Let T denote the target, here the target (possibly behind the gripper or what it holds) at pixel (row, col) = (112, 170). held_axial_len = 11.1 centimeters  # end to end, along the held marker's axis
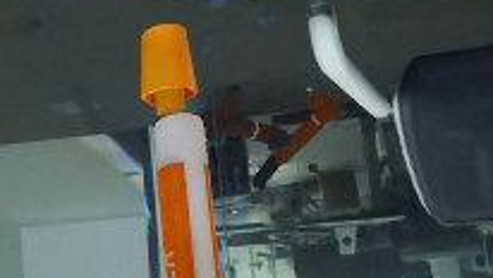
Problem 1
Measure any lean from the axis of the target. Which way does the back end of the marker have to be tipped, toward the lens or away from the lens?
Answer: Away from the lens

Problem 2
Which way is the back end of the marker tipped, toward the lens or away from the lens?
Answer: Toward the lens

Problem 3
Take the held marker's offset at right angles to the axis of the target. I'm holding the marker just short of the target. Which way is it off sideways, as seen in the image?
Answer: Right.

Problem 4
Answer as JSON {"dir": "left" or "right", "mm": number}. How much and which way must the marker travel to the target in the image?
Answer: {"dir": "left", "mm": 2.1}

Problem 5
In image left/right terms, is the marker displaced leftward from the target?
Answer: No
